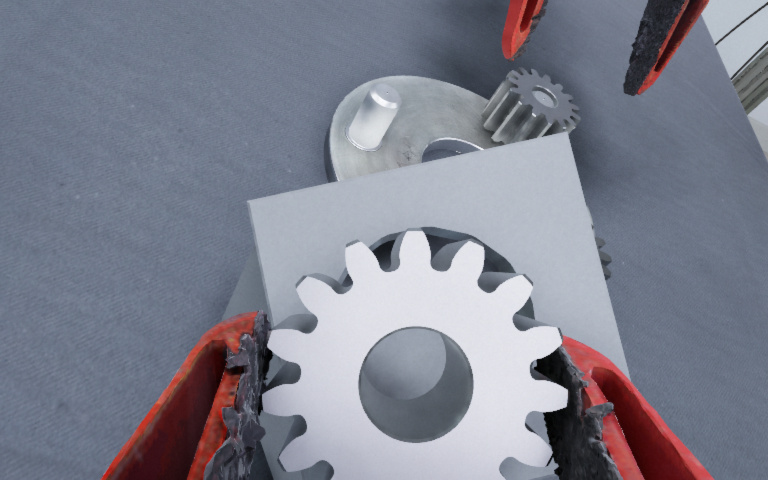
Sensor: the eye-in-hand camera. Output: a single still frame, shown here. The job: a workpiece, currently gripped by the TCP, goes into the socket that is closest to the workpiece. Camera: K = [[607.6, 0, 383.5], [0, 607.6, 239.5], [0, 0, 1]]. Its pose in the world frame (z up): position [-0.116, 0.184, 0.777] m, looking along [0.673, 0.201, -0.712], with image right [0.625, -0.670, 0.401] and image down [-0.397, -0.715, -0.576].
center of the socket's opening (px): (429, 333)
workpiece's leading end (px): (403, 356)
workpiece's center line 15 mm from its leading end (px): (410, 371)
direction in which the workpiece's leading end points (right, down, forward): [-0.04, 0.04, 1.00]
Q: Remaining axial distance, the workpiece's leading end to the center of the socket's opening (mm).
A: Can't tell exactly when looking along the axis: roughly 10 to 24 mm. A side view would help.
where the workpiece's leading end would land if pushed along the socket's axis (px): (400, 347)
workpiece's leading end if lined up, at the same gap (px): (438, 340)
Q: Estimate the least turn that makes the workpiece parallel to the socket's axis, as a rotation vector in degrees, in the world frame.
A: [-3, 1, -2]
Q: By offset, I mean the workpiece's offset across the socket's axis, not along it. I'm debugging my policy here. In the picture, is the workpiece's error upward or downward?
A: Downward
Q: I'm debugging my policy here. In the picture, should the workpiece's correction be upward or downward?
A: Upward
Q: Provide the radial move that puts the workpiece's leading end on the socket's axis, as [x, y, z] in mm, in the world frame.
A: [5.1, -2.1, 3.9]
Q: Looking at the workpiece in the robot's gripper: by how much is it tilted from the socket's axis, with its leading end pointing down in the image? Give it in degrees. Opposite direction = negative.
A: -3.3
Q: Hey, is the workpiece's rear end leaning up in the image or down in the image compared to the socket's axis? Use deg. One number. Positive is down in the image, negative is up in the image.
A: 3.3
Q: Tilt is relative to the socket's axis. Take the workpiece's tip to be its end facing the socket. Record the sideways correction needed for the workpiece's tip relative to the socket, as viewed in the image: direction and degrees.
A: Right, 2.0°
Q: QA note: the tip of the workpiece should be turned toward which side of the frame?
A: Right
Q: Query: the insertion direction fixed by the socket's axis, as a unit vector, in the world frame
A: [0.63, 0.13, -0.77]
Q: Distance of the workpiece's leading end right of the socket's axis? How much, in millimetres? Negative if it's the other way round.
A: -6.2
